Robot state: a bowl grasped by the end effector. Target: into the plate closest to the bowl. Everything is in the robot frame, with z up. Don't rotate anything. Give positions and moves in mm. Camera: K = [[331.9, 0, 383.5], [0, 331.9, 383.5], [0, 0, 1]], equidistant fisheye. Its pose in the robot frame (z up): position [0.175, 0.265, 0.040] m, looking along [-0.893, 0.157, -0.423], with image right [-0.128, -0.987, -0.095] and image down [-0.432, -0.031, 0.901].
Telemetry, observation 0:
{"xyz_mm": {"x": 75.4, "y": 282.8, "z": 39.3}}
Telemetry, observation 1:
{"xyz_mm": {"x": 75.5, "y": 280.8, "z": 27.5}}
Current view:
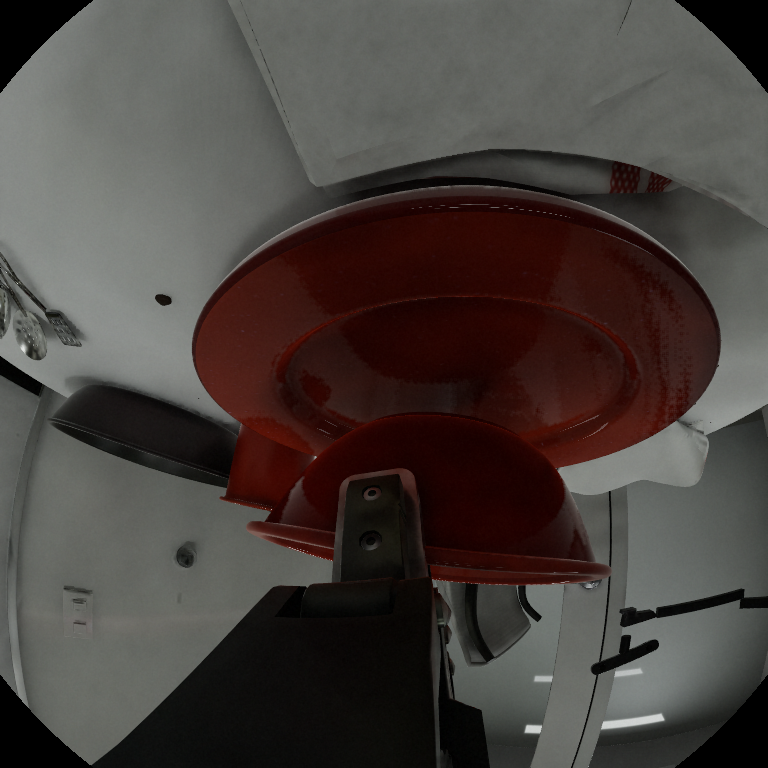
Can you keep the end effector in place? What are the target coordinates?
{"x": 75.5, "y": 280.8, "z": 27.5}
